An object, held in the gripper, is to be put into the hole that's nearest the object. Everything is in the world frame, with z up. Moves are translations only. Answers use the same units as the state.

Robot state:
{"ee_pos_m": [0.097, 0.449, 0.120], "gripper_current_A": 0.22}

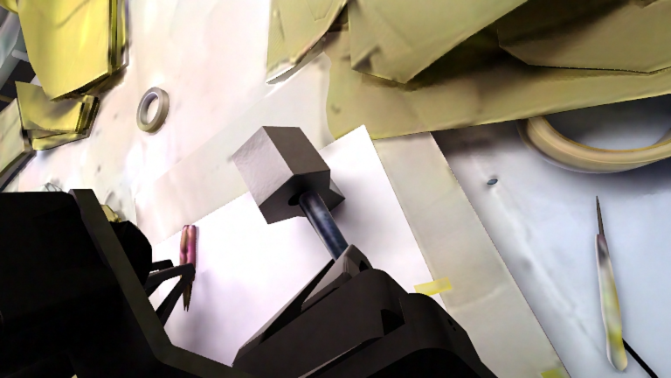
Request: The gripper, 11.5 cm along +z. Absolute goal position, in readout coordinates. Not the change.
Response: [0.097, 0.449, 0.235]
